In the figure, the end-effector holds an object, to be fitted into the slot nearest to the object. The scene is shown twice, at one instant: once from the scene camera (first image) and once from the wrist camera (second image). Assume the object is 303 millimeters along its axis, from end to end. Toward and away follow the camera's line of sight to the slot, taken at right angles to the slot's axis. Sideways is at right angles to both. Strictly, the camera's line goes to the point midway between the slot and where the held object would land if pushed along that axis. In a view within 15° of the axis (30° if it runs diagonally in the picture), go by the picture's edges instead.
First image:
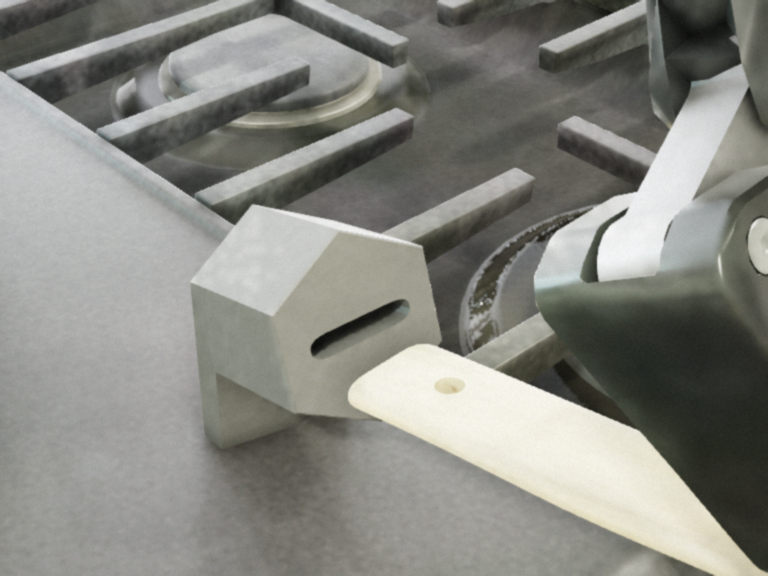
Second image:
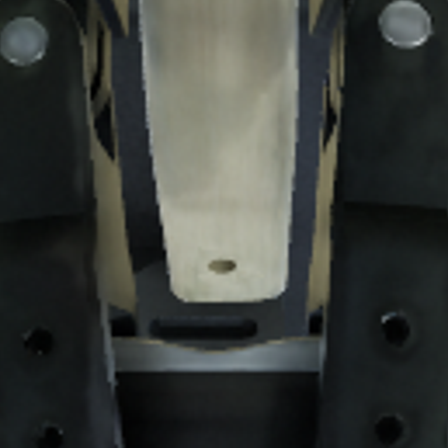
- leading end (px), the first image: (384, 371)
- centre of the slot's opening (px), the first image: (361, 328)
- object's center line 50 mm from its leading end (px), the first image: (573, 452)
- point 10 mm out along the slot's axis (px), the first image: (387, 338)
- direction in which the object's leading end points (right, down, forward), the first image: [-0.73, -0.27, 0.63]
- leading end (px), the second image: (229, 292)
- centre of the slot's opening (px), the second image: (203, 328)
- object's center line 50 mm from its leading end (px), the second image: (224, 175)
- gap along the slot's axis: 13.5 mm
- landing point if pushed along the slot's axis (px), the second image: (220, 309)
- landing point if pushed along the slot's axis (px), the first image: (350, 356)
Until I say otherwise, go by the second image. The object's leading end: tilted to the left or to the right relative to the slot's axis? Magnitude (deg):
right, 13 degrees
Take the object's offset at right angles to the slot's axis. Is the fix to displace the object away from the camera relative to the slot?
No
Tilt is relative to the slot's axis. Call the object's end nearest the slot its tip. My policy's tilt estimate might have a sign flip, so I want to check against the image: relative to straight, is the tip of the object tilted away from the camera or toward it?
The tip is tilted toward the camera.
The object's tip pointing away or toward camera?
toward
